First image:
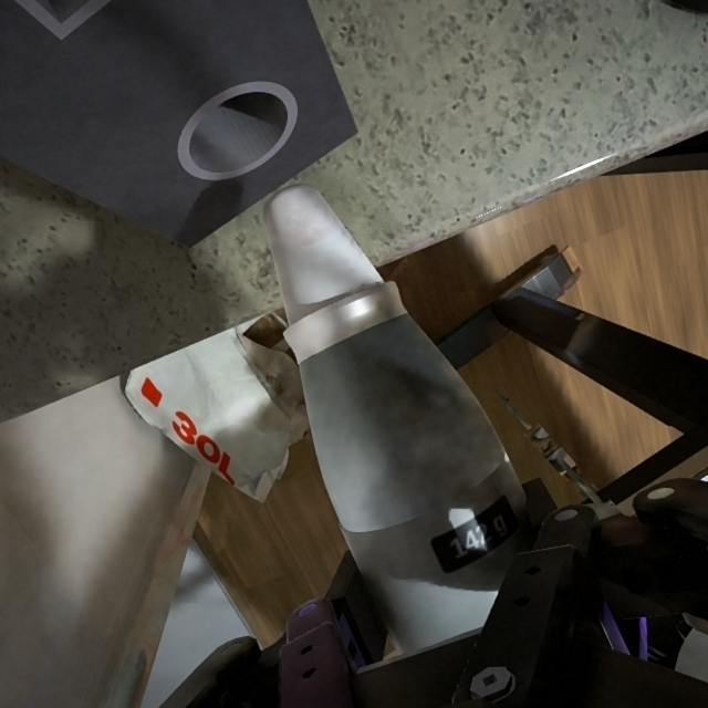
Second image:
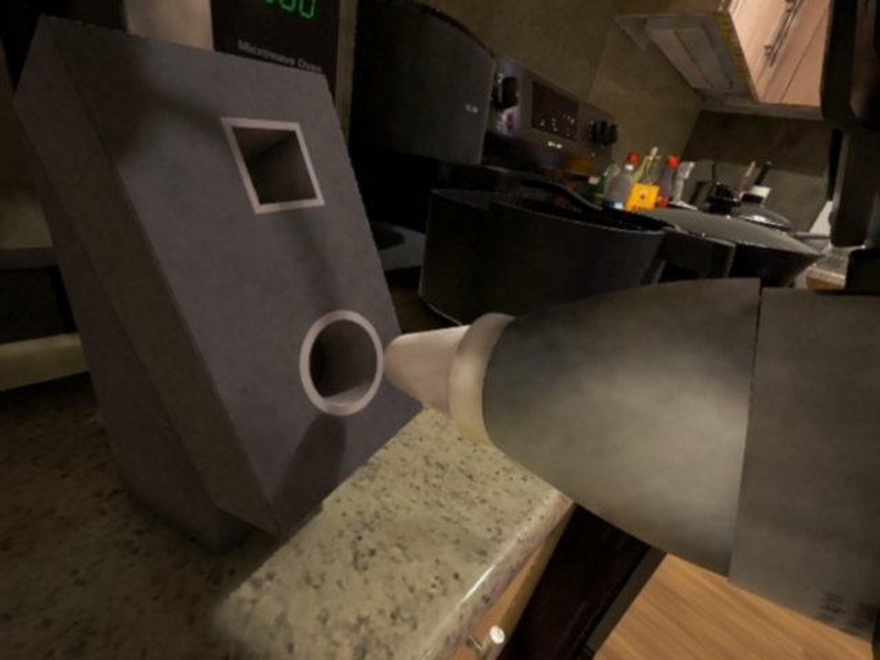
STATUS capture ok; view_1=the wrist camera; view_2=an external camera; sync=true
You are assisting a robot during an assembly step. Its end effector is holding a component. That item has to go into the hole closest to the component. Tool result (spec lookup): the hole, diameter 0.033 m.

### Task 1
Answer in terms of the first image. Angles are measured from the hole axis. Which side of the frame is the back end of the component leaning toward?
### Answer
Left
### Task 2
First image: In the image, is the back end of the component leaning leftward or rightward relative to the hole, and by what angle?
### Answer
Leftward, 6°
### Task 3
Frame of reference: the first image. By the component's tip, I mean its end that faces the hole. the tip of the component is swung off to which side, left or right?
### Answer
right
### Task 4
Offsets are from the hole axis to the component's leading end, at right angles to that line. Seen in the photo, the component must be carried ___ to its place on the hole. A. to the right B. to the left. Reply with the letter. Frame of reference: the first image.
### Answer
B
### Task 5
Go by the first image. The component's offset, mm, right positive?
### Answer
3 mm
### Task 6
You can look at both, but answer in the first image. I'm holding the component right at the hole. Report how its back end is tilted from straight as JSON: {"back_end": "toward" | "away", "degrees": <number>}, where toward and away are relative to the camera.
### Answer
{"back_end": "away", "degrees": 7}
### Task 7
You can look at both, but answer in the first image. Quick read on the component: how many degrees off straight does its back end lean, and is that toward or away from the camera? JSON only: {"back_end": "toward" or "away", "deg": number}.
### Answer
{"back_end": "away", "deg": 7}
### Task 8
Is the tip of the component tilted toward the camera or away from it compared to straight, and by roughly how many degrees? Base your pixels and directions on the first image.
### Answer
Toward the camera, 7°
